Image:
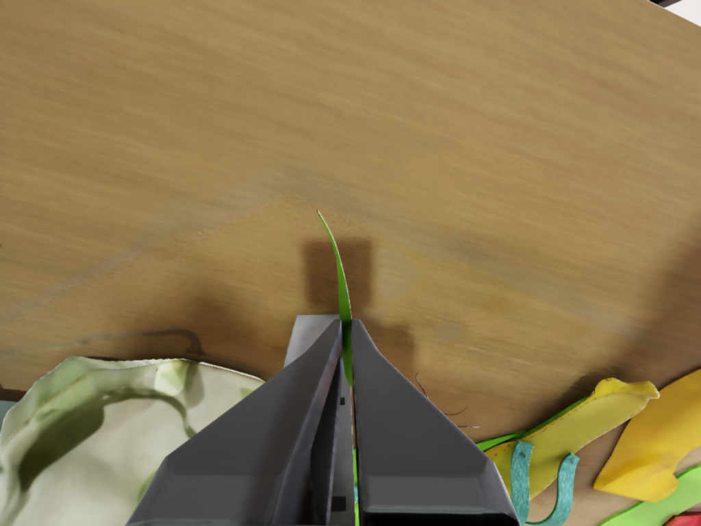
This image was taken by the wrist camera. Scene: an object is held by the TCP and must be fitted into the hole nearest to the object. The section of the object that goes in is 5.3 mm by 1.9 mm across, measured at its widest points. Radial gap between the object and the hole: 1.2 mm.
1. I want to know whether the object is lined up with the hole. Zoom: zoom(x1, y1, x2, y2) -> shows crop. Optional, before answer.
zoom(300, 320, 410, 430)
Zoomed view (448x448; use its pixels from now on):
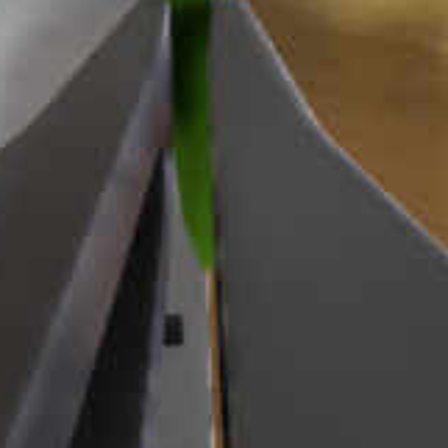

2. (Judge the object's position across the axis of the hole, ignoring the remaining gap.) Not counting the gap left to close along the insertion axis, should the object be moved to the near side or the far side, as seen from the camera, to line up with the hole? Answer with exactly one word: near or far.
far

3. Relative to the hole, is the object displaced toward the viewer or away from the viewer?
Toward the viewer

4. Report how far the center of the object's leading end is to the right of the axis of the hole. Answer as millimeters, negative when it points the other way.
7

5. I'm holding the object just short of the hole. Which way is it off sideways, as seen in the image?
Right.

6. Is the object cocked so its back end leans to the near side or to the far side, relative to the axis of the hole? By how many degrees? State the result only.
near side, 1°

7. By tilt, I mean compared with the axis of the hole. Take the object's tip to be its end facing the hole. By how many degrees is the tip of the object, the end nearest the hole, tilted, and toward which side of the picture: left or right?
5° to the right

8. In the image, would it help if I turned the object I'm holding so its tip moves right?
No

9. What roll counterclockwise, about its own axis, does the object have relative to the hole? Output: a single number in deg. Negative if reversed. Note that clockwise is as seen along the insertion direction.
-1

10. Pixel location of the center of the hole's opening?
(150,330)

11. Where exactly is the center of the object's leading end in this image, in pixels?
(211,260)

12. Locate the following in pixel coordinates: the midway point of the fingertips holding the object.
(193,45)

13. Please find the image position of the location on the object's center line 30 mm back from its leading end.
(186,48)

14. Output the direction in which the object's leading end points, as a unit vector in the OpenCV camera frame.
[0.09, 0.91, 0.41]

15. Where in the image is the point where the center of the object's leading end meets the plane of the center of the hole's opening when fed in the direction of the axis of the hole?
(210,338)

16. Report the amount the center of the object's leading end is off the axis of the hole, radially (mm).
7 mm
